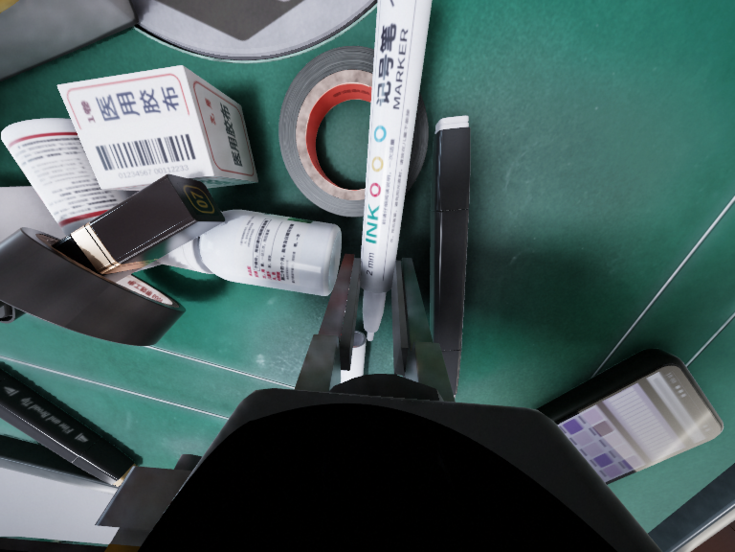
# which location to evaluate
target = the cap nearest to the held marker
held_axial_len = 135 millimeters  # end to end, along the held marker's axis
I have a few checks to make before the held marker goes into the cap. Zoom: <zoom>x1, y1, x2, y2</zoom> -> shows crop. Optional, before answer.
<zoom>320, 280, 430, 390</zoom>
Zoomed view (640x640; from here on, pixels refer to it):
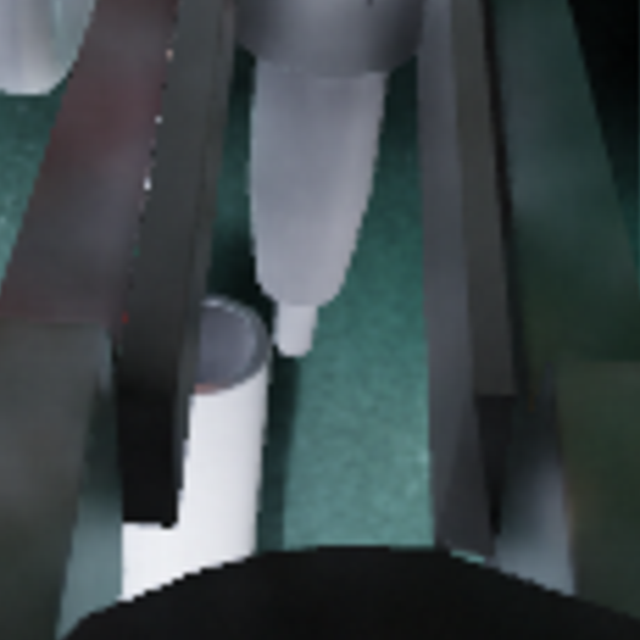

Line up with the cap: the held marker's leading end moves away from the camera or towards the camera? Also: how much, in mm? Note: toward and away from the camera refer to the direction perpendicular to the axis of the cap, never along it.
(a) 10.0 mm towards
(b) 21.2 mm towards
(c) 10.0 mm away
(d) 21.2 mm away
c
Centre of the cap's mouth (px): (195, 340)
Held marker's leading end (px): (292, 352)
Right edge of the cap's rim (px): (253, 343)
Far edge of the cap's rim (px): (199, 301)
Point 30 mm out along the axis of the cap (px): (205, 76)
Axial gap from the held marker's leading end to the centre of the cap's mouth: 8.4 mm
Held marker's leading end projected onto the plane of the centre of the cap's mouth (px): (286, 422)
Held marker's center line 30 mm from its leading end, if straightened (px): (315, 57)
